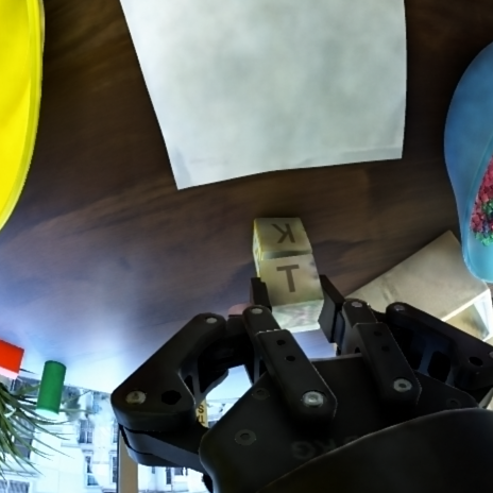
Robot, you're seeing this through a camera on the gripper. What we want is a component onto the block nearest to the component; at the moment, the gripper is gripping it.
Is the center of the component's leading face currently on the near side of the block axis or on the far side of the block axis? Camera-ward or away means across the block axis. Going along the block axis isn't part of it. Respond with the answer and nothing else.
near side
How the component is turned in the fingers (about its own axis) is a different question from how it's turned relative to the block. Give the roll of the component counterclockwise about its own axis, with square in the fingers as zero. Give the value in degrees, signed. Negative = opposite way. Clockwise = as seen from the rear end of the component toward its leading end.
8
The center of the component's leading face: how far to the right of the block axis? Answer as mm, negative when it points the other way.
0
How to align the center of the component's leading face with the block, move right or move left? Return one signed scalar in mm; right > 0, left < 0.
0
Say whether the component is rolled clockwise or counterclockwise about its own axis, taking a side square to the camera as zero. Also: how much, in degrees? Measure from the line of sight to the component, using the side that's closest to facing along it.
6 degrees clockwise
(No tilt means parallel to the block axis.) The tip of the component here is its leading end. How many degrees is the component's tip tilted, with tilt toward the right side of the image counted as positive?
3°
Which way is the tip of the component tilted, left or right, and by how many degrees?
Right, 3 degrees
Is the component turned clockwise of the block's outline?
No.
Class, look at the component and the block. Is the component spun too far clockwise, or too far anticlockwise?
anticlockwise
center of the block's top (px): [285, 268]
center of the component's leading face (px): [286, 274]
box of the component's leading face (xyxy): [257, 252, 312, 292]
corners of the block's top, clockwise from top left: [262, 251], [313, 249], [304, 282], [258, 285]
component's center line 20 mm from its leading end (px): [291, 302]
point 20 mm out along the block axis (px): [291, 295]
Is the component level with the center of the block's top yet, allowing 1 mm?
no
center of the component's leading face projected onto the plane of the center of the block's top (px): [284, 266]
